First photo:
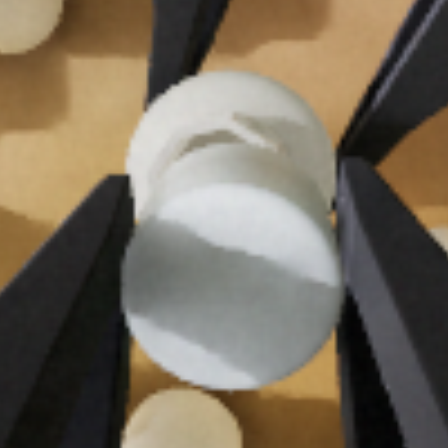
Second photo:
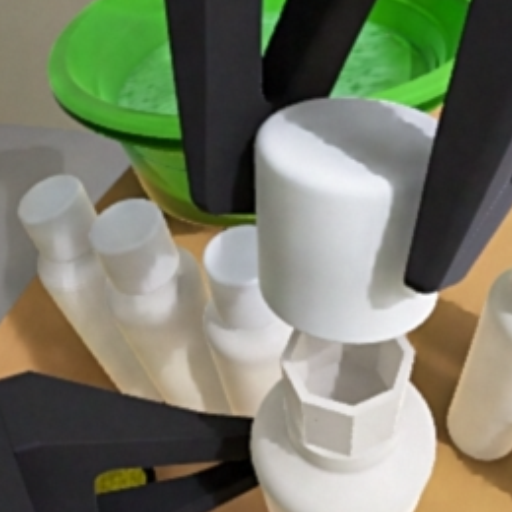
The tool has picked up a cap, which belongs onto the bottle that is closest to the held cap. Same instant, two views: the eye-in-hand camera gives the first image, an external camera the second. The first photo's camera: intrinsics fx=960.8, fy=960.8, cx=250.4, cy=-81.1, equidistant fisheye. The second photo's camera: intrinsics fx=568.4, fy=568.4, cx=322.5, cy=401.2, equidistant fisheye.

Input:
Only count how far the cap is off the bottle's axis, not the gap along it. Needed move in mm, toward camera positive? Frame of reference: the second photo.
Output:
6.5 mm

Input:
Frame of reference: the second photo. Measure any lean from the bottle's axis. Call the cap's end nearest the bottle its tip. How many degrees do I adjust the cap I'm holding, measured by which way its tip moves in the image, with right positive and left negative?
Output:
3°

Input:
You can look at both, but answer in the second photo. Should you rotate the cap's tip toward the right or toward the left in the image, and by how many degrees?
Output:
Toward the right, 3°

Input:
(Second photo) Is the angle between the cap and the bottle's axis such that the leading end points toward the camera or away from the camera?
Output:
toward

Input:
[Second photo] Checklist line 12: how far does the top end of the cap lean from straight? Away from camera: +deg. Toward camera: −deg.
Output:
10°

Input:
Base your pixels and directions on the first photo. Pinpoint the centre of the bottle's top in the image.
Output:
(216, 187)

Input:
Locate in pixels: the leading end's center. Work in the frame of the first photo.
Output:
(235, 234)

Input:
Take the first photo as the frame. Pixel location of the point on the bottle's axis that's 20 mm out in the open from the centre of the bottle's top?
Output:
(204, 198)

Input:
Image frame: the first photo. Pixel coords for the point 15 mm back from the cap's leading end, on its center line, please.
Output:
(233, 271)

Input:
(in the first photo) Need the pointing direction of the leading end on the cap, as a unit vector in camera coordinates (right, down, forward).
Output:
[0.00, 0.03, 1.00]

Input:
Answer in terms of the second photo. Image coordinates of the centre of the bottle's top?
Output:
(347, 354)

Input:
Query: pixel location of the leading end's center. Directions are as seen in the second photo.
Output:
(348, 280)

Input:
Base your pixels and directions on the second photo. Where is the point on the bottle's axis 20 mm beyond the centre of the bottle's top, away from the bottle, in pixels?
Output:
(349, 264)

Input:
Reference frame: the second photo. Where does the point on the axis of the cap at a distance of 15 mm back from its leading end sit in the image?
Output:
(356, 189)

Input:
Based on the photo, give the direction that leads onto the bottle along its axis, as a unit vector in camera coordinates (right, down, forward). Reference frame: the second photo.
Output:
[0.02, 0.47, 0.88]

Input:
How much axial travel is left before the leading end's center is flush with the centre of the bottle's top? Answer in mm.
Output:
9.4 mm

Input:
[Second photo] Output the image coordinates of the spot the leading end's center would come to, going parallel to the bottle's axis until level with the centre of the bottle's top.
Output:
(347, 319)

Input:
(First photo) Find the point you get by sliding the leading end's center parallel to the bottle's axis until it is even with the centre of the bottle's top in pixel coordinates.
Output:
(239, 226)

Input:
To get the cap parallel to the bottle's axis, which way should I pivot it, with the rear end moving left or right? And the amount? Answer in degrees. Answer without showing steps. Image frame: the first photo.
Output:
2° left

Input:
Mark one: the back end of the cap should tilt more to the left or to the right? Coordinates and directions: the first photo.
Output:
left

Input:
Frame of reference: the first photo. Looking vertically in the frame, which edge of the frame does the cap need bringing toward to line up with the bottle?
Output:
The top edge

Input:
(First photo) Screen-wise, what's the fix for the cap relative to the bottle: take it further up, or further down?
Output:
Take it further up on the screen.
